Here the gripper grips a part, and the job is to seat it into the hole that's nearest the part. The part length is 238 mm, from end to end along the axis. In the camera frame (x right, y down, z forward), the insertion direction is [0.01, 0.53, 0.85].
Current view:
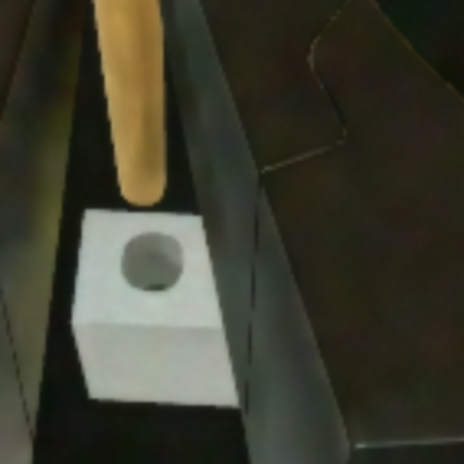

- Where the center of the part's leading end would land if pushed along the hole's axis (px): (150, 247)
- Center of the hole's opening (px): (152, 261)

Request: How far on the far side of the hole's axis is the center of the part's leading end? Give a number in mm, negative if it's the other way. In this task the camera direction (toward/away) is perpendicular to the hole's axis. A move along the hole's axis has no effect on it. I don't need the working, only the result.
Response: 2.5
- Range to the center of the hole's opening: 27.9 cm

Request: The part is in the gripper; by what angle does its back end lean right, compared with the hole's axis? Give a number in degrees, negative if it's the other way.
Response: 0.8
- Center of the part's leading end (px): (142, 186)
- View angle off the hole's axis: 23.9°
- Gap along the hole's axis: 23.3 mm
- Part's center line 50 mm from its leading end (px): (134, 81)
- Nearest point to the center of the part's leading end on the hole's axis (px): (145, 200)

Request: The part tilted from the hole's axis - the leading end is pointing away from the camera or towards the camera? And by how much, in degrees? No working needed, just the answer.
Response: Away, 11.0°

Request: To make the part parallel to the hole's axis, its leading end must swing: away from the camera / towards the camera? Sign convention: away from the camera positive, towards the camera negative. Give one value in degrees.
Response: -11.0
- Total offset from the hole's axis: 2.5 mm
